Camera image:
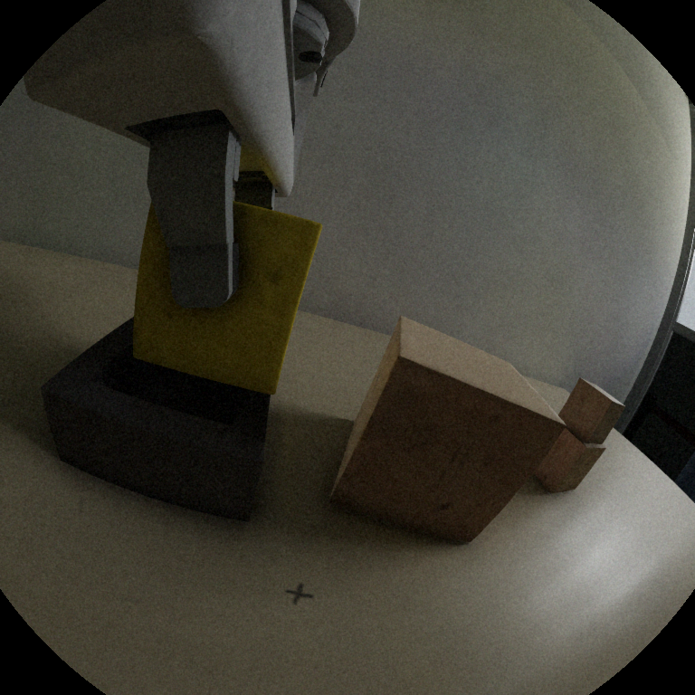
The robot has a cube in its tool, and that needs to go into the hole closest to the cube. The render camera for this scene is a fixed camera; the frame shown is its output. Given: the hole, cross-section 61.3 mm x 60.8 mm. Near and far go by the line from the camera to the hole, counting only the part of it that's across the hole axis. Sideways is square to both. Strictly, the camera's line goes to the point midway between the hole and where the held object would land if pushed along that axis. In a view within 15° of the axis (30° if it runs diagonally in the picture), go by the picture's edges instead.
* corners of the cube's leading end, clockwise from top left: (132, 358), (184, 314), (284, 339), (274, 396)
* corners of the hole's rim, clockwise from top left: (89, 380), (151, 326), (252, 354), (232, 425)

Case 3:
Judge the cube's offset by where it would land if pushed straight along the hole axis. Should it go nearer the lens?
Yes

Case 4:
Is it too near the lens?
No
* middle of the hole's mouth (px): (180, 366)
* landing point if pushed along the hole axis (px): (215, 365)

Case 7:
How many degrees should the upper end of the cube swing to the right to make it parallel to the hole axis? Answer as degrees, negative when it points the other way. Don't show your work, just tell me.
1
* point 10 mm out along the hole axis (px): (182, 346)

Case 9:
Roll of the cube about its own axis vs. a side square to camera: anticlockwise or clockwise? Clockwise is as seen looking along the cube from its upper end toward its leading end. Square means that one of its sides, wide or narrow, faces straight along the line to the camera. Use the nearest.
clockwise
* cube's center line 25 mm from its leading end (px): (228, 295)
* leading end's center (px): (218, 347)
